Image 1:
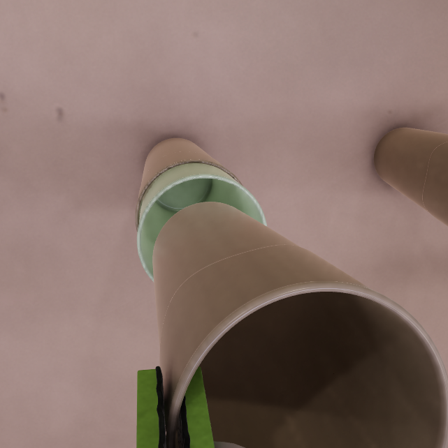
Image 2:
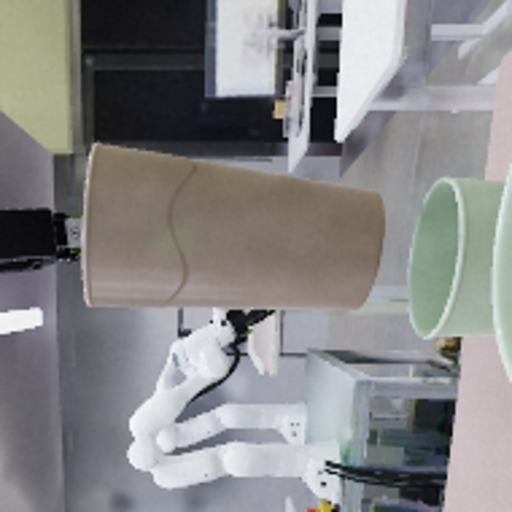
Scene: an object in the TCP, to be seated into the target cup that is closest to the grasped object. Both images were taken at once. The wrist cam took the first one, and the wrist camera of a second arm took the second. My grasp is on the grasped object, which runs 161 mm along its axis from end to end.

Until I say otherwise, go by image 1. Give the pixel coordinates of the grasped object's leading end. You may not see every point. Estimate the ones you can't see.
[207, 255]
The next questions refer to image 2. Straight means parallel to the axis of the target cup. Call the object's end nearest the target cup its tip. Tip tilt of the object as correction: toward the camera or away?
As correction, the tip should be tilted 3.3° toward the camera.
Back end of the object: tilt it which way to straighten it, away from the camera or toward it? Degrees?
Away from the camera, 3.3°
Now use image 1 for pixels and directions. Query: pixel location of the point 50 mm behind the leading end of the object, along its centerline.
[227, 287]
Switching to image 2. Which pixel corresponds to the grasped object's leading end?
[366, 252]
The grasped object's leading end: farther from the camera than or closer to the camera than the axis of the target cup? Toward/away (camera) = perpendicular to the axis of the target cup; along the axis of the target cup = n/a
farther
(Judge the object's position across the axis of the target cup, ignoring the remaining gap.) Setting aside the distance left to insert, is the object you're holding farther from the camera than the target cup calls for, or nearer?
Farther
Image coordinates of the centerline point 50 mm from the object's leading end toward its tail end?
[281, 244]
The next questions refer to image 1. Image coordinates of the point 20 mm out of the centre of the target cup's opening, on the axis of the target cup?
[207, 250]
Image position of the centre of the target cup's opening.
[203, 239]
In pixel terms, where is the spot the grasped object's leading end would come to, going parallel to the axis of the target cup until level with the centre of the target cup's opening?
[199, 233]
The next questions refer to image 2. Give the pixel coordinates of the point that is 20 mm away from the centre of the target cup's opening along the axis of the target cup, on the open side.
[396, 260]
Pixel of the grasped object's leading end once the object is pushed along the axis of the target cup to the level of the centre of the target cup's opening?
[430, 253]
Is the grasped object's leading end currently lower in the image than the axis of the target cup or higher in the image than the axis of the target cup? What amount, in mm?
higher, 4.1 mm
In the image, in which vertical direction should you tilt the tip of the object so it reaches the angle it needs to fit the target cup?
Up
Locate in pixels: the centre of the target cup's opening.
[431, 260]
